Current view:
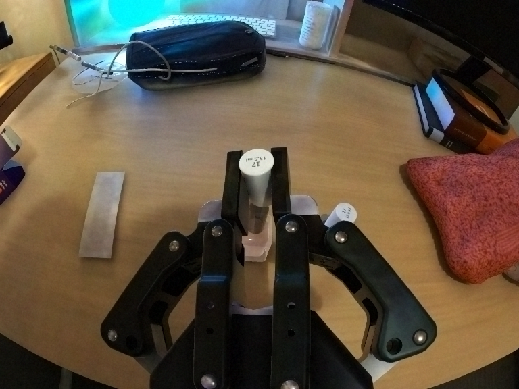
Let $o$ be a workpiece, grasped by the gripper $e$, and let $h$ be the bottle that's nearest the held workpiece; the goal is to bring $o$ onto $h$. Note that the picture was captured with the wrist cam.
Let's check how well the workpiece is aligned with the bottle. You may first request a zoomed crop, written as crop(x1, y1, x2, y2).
crop(220, 160, 330, 270)
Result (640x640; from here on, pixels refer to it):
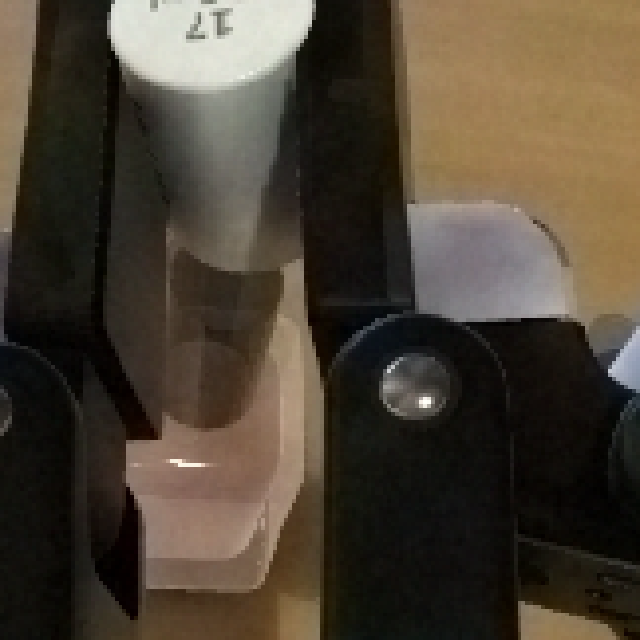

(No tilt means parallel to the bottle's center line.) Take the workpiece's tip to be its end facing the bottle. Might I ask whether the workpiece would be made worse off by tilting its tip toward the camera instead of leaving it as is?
No

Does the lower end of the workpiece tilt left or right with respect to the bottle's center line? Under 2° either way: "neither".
Right

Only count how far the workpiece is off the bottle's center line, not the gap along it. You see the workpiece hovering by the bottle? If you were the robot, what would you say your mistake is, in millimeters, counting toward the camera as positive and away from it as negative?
+7.2 mm

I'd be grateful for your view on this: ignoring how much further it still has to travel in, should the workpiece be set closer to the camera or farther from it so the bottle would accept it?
farther

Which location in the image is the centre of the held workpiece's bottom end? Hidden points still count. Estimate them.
(253, 195)

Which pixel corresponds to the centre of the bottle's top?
(226, 280)

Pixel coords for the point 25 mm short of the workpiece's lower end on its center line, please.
(213, 25)

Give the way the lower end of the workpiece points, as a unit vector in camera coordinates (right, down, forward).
[0.14, 0.55, 0.82]

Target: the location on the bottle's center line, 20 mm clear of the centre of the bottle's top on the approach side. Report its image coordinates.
(248, 175)

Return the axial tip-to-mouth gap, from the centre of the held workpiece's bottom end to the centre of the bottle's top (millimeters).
26.7 mm

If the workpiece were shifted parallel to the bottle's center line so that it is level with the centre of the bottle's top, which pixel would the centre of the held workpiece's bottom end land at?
(222, 335)

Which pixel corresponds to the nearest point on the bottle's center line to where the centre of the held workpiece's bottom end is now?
(257, 135)
